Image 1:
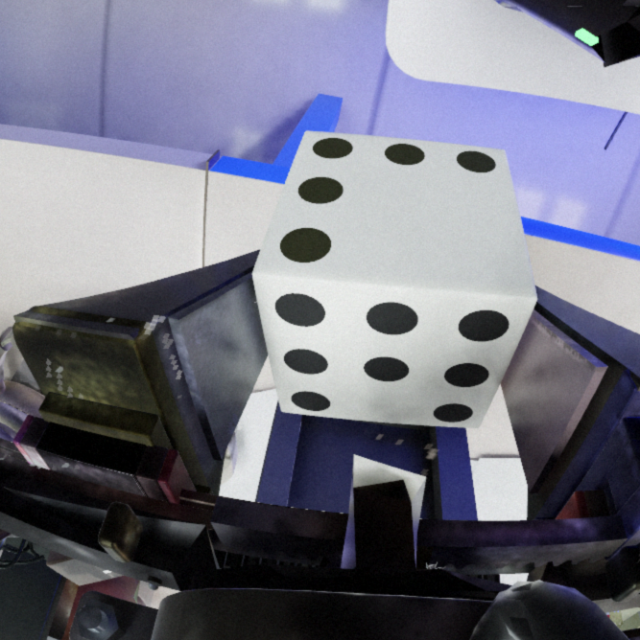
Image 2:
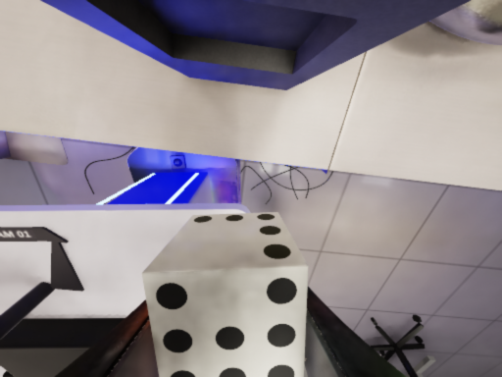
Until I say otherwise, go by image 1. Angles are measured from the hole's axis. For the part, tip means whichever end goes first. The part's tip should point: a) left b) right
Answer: a

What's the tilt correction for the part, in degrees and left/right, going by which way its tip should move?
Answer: 5.2° left

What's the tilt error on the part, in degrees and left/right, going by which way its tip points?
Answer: 5.2° right

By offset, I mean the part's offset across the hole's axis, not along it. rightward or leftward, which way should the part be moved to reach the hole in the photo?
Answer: rightward

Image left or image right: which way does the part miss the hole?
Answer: Image left

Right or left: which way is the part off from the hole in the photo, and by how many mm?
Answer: Left, 6.3 mm

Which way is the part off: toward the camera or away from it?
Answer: Toward the camera, 10.1 mm.

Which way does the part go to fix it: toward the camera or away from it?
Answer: Away from the camera, 10.1 mm.

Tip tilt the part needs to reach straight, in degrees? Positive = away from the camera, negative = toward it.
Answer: -15.0°

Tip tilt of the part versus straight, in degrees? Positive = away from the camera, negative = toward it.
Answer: +15.0°

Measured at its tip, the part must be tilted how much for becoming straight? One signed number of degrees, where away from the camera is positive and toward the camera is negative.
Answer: -15.0°
